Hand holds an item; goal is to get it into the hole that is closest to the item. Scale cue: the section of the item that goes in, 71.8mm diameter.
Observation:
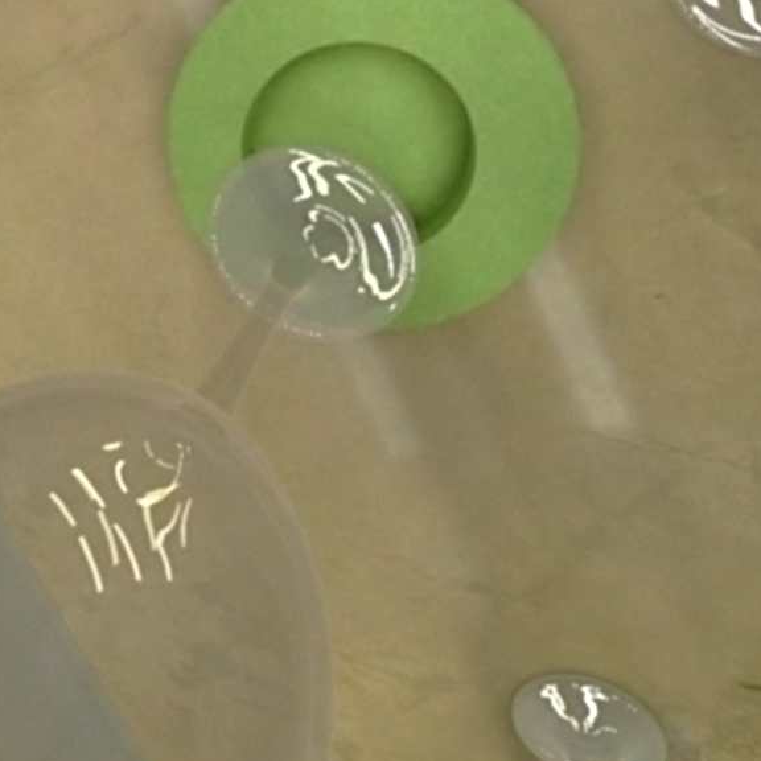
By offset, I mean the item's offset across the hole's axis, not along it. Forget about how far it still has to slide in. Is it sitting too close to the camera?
No
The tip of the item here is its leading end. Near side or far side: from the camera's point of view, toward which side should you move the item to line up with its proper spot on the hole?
Near side
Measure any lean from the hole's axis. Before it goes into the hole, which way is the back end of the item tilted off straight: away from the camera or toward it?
The back end is tilted 4° away from the camera.
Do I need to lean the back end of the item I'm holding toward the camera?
Yes.
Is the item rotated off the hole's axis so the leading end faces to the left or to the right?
right
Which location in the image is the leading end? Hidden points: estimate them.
(307, 244)
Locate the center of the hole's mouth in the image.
(351, 155)
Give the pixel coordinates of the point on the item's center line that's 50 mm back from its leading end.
(260, 324)
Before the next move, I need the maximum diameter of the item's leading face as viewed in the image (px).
218 px
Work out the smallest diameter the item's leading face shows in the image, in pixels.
183 px
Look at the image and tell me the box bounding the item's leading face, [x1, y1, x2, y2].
[210, 144, 419, 337]
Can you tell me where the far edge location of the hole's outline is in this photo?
(321, 253)
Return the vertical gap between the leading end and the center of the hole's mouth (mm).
5.2 mm
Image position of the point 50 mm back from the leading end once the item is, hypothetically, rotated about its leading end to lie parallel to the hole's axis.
(281, 321)
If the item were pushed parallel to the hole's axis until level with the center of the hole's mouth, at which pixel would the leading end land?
(309, 238)
